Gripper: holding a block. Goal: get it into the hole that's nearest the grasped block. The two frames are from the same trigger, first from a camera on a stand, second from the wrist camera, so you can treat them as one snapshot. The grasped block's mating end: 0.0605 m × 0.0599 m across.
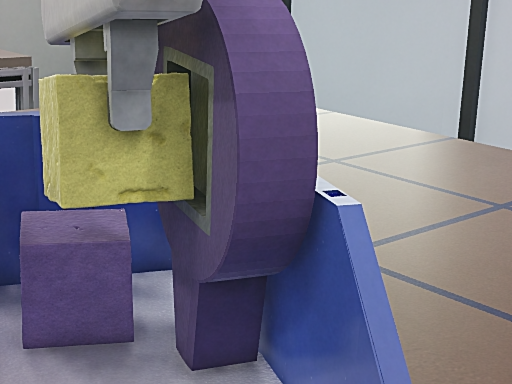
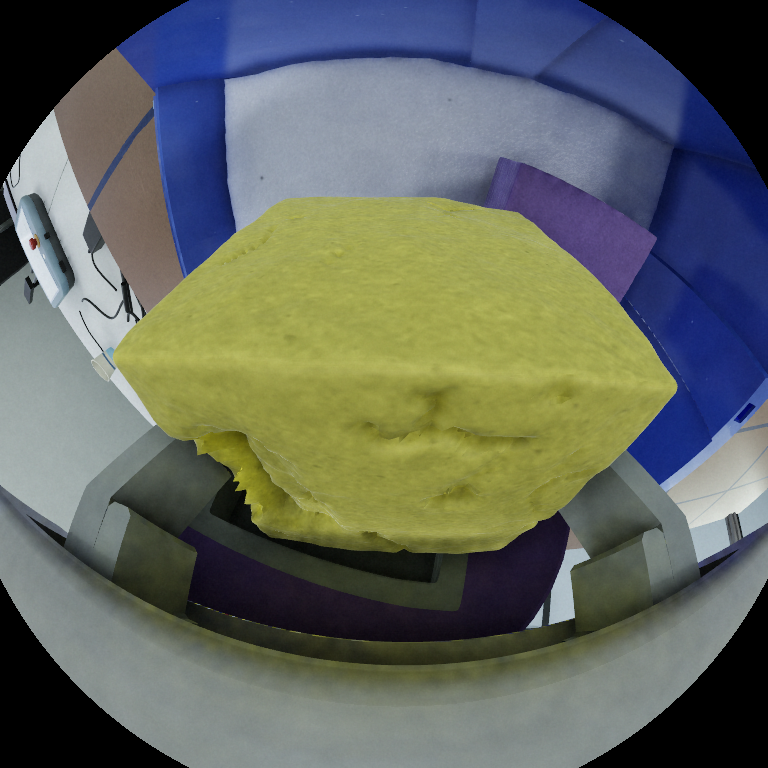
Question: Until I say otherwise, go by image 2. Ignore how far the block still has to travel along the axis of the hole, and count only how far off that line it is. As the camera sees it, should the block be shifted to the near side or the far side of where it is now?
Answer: the far side
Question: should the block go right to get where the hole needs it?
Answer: no
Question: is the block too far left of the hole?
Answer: no
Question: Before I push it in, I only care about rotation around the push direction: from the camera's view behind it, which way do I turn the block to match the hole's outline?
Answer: Clockwise
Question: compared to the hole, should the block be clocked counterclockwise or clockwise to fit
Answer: clockwise
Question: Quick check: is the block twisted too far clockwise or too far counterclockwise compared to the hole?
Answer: counterclockwise
